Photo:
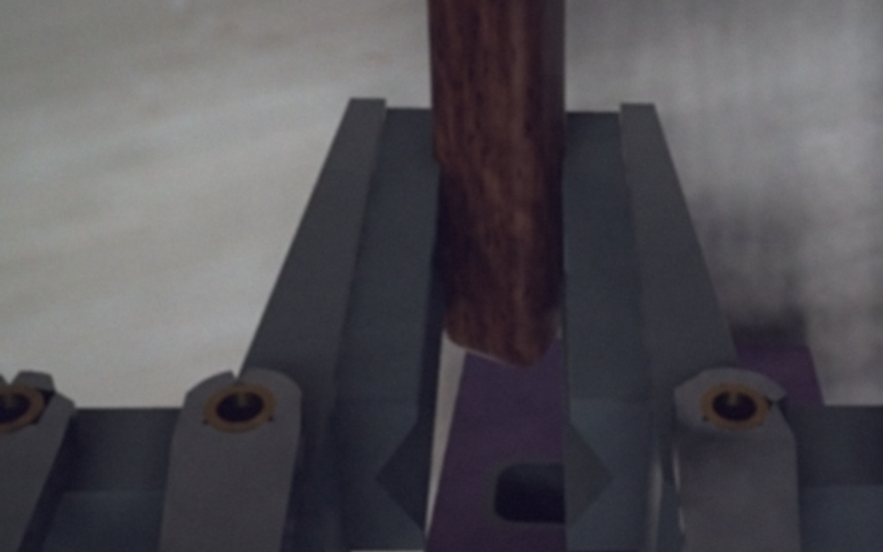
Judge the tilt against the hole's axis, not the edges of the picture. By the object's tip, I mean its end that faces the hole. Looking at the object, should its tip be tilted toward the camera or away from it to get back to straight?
toward

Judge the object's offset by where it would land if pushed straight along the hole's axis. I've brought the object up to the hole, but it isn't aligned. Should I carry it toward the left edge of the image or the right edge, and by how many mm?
The right edge, 7.9 mm

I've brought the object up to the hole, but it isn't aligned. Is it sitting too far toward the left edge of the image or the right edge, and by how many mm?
The left edge, 7.9 mm

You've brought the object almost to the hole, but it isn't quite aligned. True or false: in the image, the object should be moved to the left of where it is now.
False

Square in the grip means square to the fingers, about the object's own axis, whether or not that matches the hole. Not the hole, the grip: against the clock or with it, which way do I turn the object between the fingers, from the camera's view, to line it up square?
against

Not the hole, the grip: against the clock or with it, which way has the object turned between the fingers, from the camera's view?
with

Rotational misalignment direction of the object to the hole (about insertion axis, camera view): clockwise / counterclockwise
clockwise

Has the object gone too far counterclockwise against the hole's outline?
No
